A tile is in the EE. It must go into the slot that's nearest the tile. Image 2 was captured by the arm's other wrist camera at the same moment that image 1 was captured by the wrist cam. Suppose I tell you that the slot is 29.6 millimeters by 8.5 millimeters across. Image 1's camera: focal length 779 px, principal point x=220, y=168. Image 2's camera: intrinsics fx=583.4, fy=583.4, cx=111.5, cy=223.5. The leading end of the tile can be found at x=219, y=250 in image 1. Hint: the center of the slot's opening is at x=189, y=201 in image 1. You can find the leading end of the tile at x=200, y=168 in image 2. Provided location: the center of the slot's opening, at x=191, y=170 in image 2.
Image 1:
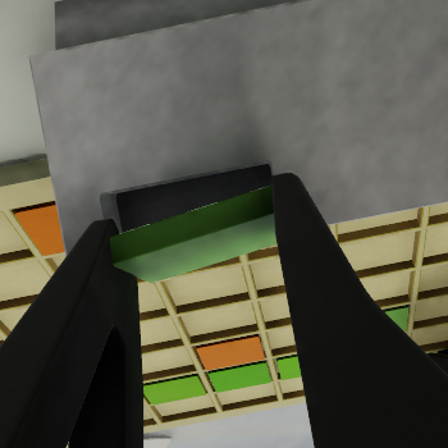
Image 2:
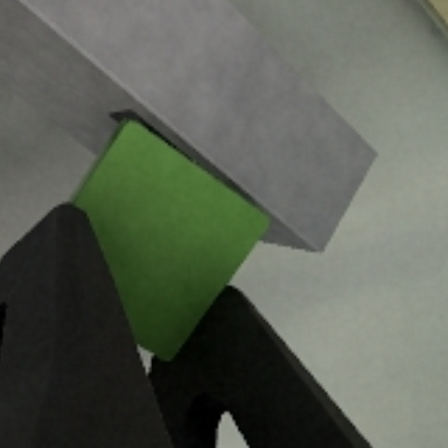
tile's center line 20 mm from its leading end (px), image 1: x=198, y=230
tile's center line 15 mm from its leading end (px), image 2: x=138, y=259
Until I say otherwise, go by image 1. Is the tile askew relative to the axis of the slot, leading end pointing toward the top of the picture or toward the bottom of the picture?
down
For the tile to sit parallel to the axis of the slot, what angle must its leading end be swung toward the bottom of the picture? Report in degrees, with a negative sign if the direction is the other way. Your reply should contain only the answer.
-12
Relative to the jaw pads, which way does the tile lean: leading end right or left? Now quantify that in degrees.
0 degrees
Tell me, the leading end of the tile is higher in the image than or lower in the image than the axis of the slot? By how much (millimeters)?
lower, 8.1 mm
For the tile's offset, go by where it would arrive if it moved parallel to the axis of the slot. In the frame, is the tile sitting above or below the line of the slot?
Below
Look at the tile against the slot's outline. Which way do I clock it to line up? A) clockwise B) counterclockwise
A
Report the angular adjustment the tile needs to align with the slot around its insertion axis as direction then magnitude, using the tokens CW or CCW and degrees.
CW 7
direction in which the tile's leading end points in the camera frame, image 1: [0.14, 0.24, 0.96]
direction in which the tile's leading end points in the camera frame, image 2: [0.56, -0.82, -0.08]
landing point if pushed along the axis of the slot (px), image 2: x=207, y=157
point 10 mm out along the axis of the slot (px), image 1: x=183, y=201
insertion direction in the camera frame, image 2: [0.52, -0.84, 0.14]
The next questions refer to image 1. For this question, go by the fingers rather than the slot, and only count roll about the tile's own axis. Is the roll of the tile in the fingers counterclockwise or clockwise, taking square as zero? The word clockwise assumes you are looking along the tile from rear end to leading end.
counterclockwise
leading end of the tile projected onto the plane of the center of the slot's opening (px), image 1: x=219, y=249
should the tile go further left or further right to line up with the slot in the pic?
further left
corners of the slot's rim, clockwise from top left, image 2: x=106, y=113, x=131, y=109, x=271, y=225, x=238, y=220
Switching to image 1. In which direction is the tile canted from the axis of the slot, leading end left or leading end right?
right
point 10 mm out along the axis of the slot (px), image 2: x=157, y=226
